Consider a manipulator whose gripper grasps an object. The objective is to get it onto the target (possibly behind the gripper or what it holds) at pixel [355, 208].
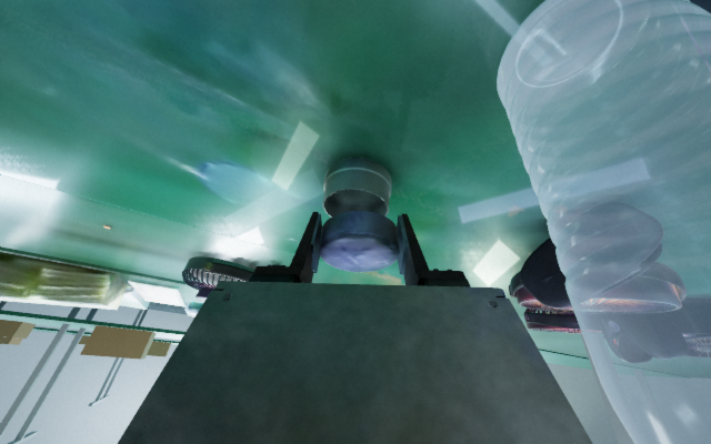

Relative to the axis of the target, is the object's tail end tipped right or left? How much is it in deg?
2.6° right
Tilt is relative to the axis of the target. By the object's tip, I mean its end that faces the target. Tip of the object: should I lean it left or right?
Right.
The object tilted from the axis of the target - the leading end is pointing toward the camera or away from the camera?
away
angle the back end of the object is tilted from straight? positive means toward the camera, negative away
+5.2°
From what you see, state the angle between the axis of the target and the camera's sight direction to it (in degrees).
56.5
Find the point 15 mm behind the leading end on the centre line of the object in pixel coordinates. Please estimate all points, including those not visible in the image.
(359, 250)
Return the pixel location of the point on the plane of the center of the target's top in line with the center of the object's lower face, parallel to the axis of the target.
(361, 208)
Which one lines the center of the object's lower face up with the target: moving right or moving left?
left
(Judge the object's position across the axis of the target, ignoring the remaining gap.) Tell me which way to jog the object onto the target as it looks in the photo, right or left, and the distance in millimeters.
Left, 5.0 millimeters
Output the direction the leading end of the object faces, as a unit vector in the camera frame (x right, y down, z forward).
[0.03, -0.81, 0.58]
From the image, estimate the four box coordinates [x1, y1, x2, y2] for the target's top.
[322, 187, 389, 225]
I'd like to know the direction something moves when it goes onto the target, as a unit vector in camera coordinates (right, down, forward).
[0.07, -0.86, 0.51]
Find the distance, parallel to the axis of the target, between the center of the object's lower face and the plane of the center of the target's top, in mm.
25.4 mm
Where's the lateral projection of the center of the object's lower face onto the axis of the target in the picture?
(353, 234)
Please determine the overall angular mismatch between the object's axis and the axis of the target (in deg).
5.8
